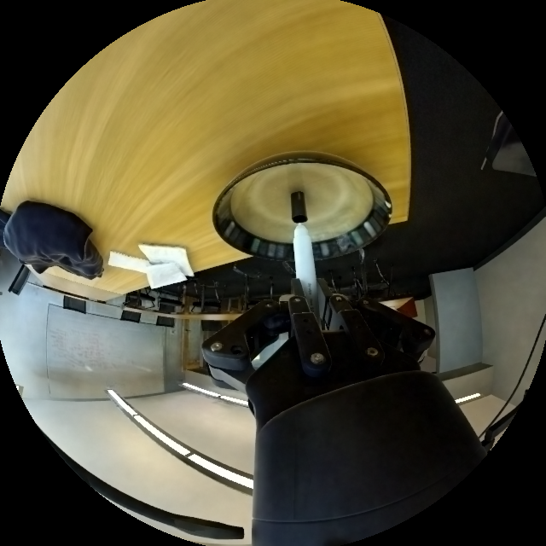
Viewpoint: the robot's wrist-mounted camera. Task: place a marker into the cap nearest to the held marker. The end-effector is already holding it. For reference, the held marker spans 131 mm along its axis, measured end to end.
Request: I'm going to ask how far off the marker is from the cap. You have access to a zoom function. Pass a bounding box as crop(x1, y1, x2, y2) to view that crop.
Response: crop(240, 170, 340, 270)
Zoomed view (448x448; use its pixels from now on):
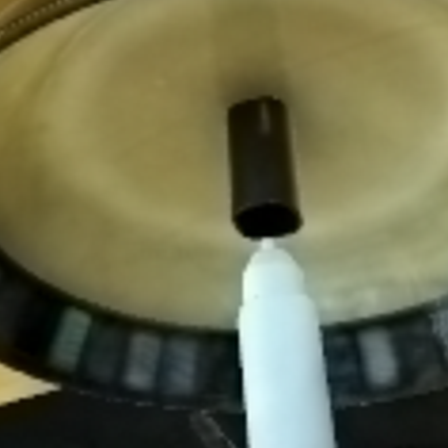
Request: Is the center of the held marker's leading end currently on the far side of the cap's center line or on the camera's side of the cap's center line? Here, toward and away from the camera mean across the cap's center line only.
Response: Camera's side
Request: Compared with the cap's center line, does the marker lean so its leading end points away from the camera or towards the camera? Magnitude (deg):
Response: Away, 12 degrees
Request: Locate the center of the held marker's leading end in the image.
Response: [267, 240]
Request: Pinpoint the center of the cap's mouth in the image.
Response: [267, 221]
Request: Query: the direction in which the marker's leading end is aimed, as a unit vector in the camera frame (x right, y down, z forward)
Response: [-0.01, -0.87, 0.49]
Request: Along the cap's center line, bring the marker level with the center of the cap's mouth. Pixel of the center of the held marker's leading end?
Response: [265, 212]
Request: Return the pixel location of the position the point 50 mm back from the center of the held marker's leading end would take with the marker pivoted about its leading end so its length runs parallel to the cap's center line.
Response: [279, 430]
